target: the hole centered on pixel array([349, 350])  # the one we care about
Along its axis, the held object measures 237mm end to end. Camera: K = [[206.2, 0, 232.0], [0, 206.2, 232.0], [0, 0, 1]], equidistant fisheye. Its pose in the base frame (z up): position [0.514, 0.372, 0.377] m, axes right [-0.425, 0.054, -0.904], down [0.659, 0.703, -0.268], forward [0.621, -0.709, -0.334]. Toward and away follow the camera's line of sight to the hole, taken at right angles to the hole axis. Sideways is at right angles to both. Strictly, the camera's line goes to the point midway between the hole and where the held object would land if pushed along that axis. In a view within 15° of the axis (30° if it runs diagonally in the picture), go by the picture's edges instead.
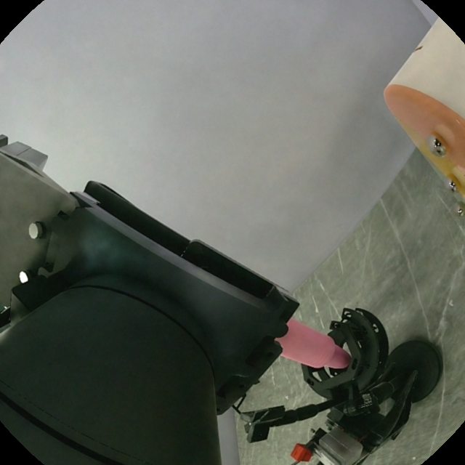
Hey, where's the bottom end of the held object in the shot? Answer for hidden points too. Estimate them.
x=345, y=360
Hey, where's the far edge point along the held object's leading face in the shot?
x=338, y=362
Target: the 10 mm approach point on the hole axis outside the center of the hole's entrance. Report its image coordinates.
x=344, y=351
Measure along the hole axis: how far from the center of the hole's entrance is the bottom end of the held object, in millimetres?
28 mm
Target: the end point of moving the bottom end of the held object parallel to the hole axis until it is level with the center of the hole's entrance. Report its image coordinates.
x=359, y=357
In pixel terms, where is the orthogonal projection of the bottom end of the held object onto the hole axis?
x=335, y=353
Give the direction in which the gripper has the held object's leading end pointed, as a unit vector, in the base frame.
[0.02, 0.37, -0.93]
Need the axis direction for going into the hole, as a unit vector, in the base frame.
[0.00, 0.00, -1.00]
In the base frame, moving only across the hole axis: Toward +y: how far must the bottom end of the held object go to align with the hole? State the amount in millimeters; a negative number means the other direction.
-12
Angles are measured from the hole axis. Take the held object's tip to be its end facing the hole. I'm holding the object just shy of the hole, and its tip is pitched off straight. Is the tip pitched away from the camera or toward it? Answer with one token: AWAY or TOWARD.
TOWARD
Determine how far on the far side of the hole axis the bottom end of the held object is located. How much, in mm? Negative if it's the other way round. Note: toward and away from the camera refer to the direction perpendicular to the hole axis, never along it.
-12
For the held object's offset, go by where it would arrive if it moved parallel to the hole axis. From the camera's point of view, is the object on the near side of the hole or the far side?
The near side.
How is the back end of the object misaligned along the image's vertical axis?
Tilted up
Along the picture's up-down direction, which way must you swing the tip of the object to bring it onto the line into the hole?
Upward
